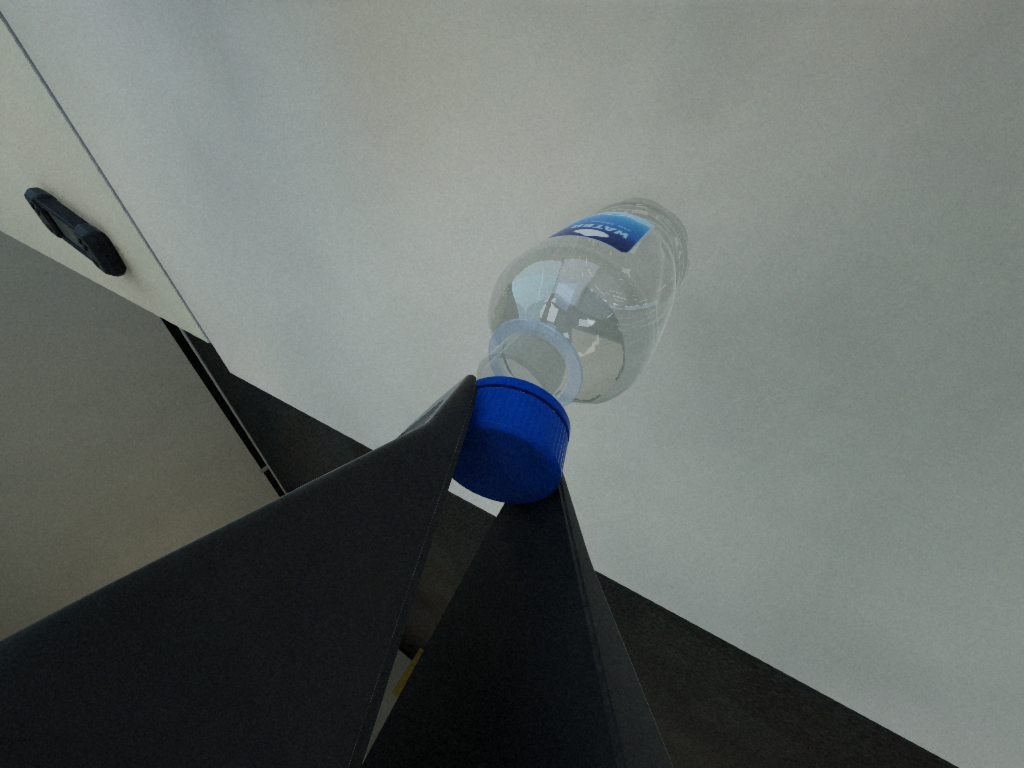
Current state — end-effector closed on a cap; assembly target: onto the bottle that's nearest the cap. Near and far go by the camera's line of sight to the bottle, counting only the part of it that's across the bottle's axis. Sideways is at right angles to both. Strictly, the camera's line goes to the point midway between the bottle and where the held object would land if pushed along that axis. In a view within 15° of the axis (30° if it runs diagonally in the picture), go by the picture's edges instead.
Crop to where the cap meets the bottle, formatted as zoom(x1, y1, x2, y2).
zoom(450, 310, 670, 530)
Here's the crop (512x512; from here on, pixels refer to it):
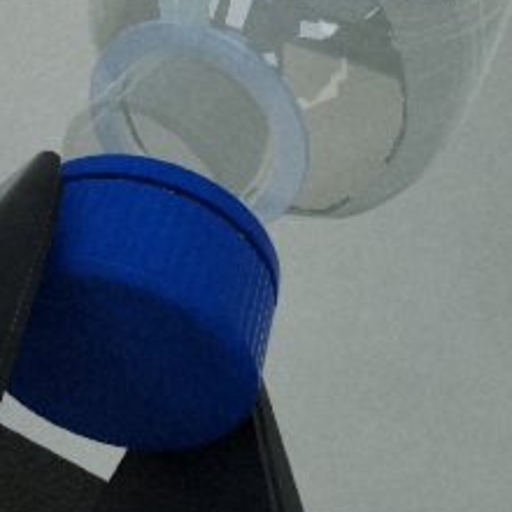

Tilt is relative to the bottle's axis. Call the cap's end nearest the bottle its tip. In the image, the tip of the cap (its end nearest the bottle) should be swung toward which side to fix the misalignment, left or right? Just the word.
right

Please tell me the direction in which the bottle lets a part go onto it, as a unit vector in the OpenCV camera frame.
[0.50, -0.54, 0.68]

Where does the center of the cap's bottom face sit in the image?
[144, 258]

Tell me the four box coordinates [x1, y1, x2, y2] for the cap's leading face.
[15, 152, 280, 345]

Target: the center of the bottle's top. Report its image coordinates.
[143, 187]

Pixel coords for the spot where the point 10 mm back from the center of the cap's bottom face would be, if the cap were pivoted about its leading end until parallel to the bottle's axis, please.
[95, 318]

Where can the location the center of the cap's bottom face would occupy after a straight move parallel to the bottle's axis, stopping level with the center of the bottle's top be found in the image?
[184, 209]

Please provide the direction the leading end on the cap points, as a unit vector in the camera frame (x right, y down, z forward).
[0.25, -0.64, 0.73]

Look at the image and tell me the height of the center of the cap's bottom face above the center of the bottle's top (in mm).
9.6
